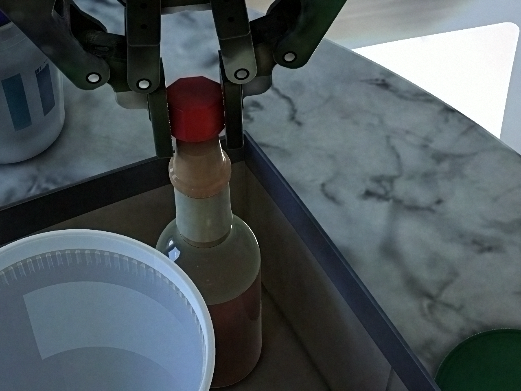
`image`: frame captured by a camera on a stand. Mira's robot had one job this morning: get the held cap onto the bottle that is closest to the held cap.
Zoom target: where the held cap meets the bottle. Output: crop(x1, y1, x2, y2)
crop(130, 70, 250, 190)
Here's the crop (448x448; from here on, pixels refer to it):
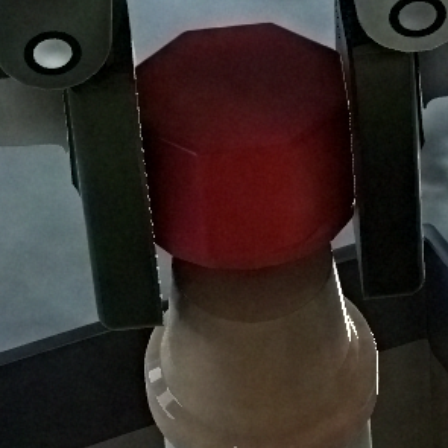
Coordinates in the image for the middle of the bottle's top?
(252,258)
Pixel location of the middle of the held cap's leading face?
(246,201)
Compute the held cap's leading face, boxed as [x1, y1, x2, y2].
[136, 135, 357, 269]
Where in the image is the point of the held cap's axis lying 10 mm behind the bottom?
(239,125)
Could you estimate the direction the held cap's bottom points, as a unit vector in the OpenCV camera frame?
[0.04, 0.76, 0.65]
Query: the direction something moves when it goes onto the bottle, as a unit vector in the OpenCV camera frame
[0.01, 0.59, 0.80]
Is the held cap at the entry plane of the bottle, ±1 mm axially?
No
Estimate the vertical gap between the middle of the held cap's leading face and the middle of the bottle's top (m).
0.0097
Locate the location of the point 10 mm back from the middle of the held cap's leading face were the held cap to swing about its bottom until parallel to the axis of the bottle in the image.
(242,139)
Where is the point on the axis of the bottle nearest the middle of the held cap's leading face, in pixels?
(247,201)
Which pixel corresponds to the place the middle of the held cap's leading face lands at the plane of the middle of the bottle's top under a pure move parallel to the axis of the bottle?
(251,258)
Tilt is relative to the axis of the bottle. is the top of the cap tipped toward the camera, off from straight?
no
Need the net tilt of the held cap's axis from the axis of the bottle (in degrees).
13.1
